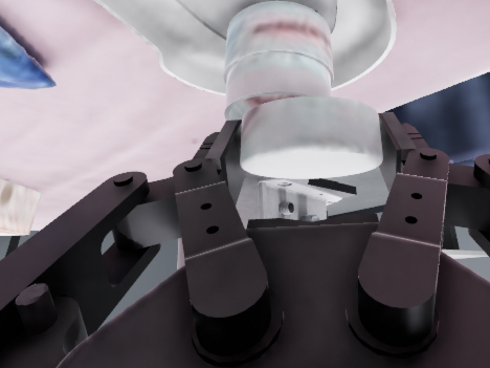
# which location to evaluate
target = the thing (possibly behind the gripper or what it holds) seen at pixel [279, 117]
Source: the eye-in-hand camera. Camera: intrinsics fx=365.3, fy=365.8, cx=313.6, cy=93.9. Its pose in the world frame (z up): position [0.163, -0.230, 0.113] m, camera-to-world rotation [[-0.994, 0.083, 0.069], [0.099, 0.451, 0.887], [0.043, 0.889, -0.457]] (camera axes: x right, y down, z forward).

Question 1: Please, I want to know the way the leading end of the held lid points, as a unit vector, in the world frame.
[-0.02, -0.08, -1.00]

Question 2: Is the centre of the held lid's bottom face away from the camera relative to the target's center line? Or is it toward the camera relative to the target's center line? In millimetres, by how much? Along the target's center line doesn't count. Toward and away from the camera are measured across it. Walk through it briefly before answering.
Leading end at [310, 121], target at [279, 117]
Gap along the axis ≈ 3.6 mm
Pushed straight on, it lands at [310, 113]
Its miss has a component of 3.2 px toward the camera
Scale that way ≈ 0.97 px/mm
Offset = 3.2 / 0.97 = 3.3 mm
Final answer: toward, 3.3 mm

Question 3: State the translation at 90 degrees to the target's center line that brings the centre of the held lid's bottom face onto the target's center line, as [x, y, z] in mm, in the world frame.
[13.3, 1.5, 0.0]

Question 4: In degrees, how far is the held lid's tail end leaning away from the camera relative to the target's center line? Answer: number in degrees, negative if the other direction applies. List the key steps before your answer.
If it were straight, the held lid would be seen about 67° from end-on
It's seen about 72° from end-on
Its tail end leans 72 - 67 = 5° away from the camera, so its leading end points toward the camera
Final answer: 5

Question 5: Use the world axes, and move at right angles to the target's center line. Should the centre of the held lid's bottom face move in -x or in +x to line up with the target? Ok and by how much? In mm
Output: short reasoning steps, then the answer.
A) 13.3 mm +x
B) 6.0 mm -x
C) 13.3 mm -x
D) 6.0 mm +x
Move right ≈ -13.0 mm, along [-0.99, 0.14, 0.00]
Move away from the camera ≈ 3.3 mm, along [0.14, 0.99, 0.00]
x: -13.0 × -0.99 + 3.3 × 0.14 = 13.3 mm
Final answer: A

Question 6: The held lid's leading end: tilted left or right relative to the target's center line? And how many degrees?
0°
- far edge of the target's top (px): [281, 136]
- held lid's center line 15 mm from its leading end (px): [311, 157]
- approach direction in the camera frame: [-0.04, -0.89, 0.46]
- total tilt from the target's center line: 5°
